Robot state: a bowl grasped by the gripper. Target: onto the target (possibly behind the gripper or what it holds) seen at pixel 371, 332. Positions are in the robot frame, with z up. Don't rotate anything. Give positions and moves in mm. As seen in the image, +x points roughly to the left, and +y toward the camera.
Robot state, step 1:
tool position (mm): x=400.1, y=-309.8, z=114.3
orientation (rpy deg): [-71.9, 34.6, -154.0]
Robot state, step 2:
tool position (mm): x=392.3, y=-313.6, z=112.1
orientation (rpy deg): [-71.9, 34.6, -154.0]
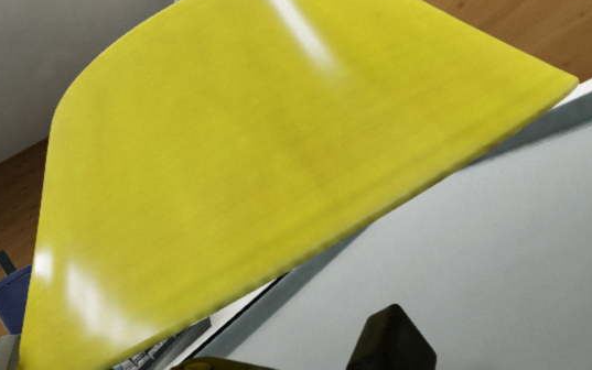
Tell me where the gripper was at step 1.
x=400.1, y=-309.8, z=114.3

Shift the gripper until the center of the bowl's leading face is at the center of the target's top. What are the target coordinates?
x=396.3, y=-317.6, z=72.5

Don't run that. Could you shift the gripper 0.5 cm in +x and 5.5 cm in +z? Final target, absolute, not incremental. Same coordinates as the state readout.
x=397.3, y=-313.6, z=167.1
